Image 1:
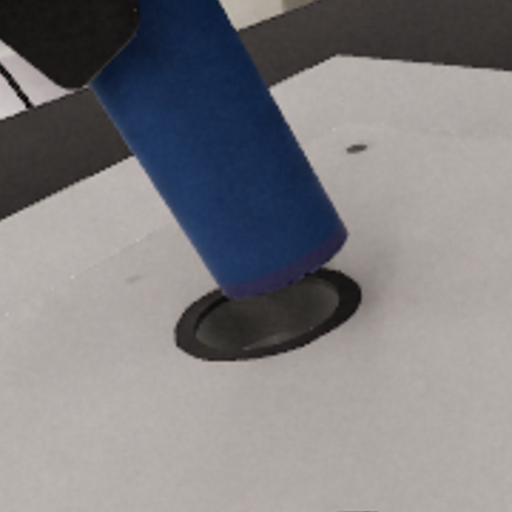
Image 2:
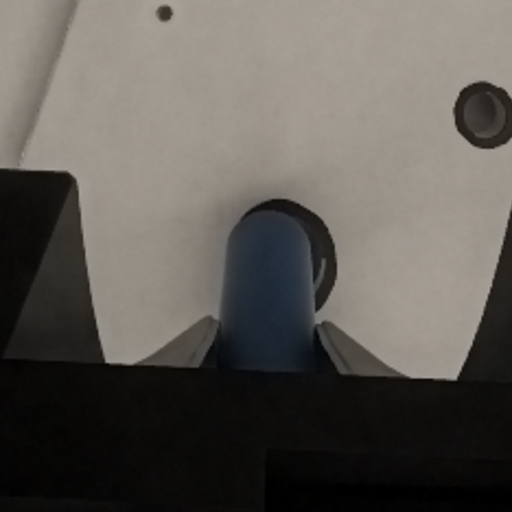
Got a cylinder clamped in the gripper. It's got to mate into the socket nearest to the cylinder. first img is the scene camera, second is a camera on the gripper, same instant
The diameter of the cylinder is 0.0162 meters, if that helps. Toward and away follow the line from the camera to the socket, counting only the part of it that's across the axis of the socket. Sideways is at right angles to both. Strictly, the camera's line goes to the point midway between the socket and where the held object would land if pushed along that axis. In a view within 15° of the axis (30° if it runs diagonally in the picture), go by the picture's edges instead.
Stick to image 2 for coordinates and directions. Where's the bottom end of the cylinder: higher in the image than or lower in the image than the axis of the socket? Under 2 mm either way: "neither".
Higher
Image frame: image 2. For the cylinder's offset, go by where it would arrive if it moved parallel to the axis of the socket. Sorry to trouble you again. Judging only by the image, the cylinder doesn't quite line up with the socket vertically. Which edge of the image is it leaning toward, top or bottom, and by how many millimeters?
Top, 3.1 mm
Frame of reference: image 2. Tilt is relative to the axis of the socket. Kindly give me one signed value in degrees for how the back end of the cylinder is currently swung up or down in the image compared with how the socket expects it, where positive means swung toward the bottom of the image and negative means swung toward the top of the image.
+15°
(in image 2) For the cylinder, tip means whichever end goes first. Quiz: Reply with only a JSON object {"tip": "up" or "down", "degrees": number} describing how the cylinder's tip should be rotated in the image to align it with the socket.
{"tip": "down", "degrees": 15}
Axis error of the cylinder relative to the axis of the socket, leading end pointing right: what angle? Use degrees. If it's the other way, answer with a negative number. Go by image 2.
0
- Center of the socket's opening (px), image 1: (267, 311)
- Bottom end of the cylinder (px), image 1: (288, 264)
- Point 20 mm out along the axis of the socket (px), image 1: (216, 158)
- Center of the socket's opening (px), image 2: (280, 262)
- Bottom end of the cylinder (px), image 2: (268, 251)
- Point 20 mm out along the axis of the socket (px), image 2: (281, 293)
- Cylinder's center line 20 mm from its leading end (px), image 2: (266, 315)
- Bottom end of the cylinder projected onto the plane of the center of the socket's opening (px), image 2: (268, 245)
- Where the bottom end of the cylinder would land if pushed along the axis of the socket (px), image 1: (299, 301)
